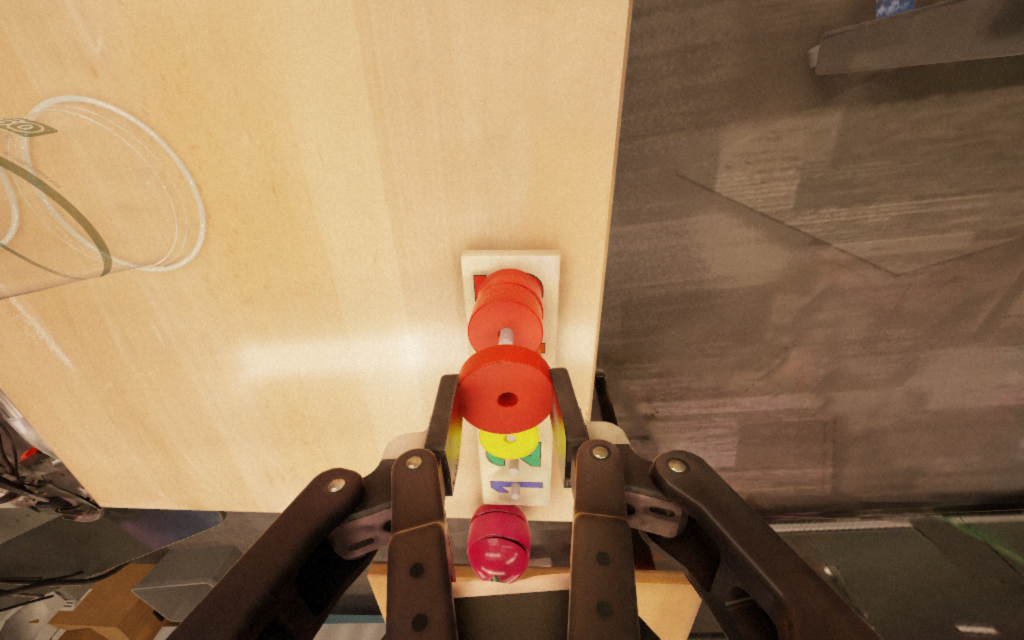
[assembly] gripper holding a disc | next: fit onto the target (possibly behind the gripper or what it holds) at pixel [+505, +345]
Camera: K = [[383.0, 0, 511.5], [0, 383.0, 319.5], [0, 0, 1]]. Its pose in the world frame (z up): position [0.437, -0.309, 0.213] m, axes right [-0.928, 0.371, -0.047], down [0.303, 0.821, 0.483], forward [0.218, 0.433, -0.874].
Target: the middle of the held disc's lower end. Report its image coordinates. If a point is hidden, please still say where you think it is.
[505, 381]

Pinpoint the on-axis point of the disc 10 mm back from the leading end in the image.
[505, 400]

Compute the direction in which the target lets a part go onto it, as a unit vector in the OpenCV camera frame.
[0.05, -0.48, 0.87]

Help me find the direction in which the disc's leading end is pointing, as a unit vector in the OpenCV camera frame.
[-0.03, -0.53, 0.85]

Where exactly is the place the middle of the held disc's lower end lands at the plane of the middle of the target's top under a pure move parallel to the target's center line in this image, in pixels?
[509, 340]

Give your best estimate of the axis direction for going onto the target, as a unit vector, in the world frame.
[0.00, 0.00, -1.00]

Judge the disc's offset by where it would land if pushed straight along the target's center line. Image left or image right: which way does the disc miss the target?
Image right

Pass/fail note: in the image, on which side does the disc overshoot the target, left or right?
Right

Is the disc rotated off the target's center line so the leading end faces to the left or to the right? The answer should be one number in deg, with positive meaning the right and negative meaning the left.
-4.9

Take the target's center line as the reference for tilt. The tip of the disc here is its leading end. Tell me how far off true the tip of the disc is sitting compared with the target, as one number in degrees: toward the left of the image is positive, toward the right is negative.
4.9°

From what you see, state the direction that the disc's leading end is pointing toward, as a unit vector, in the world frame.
[0.05, -0.08, -1.00]

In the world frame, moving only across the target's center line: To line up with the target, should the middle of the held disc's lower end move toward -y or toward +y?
+y

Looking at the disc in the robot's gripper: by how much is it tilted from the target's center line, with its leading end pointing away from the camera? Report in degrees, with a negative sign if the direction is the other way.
-2.8

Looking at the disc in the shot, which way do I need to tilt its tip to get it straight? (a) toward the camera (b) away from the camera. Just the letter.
b

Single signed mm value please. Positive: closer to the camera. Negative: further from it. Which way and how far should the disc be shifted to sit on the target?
-2.7
